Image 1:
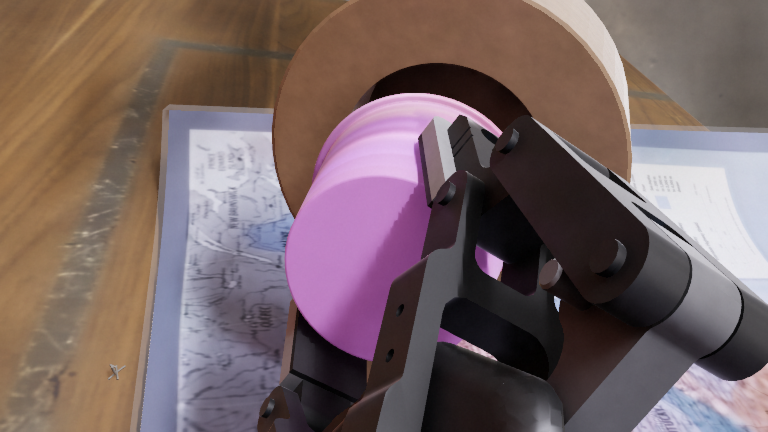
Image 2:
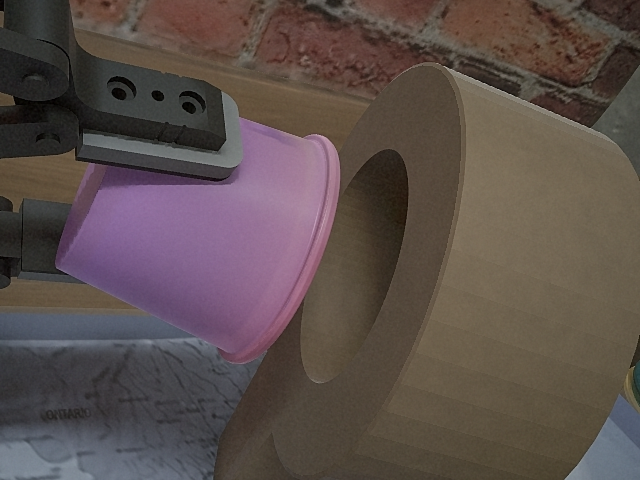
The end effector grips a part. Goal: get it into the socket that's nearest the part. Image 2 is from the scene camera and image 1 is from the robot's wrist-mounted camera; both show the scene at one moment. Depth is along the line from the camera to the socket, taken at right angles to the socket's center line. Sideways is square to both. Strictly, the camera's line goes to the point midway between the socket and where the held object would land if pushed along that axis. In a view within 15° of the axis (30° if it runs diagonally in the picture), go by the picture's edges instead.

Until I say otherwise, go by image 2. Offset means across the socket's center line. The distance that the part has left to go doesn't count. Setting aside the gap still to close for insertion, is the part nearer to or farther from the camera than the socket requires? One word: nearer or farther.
farther
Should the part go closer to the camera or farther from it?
Closer
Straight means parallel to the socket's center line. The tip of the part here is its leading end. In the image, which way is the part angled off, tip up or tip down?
Tip down
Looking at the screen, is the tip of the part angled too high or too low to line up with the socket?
Too low
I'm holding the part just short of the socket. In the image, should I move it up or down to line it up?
up
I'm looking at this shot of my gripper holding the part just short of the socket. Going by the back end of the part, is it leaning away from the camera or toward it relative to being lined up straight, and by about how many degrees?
Toward the camera, 5°
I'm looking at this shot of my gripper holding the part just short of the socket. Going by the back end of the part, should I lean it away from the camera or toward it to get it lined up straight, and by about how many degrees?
Away from the camera, 5°
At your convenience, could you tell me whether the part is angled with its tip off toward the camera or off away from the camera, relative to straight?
Away
